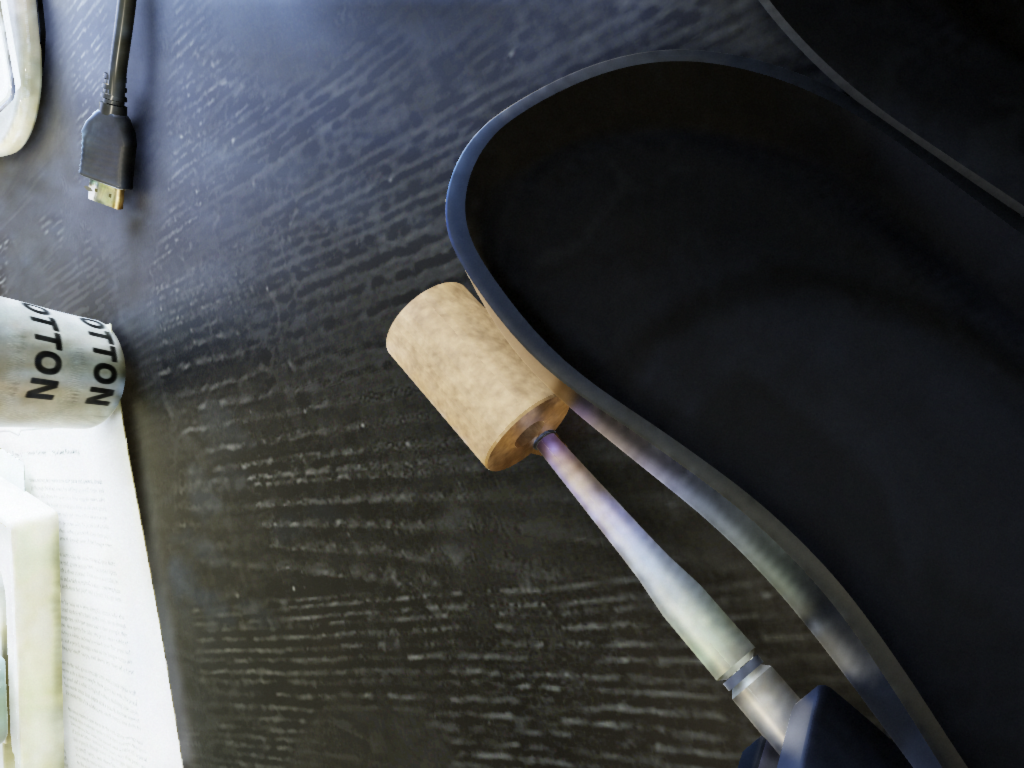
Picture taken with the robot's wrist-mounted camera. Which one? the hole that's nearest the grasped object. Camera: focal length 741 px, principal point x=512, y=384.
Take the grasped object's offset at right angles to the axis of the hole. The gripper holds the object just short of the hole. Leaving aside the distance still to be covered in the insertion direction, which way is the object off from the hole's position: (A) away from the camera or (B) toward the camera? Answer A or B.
A
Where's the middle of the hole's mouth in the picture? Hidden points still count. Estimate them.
x=529, y=434
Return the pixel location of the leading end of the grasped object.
x=543, y=438
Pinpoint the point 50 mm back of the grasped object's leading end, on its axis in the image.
x=702, y=625
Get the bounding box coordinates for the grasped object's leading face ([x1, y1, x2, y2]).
[532, 428, 554, 448]
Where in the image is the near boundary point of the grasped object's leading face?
x=539, y=434
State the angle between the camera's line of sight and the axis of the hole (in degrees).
72°
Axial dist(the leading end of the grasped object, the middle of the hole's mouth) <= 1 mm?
Yes
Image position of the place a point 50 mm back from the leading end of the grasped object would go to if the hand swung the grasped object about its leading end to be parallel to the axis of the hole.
x=707, y=620
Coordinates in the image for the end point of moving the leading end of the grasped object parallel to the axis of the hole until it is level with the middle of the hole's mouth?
x=542, y=437
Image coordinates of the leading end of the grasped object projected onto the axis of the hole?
x=530, y=435
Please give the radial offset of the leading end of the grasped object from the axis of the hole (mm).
7.8 mm
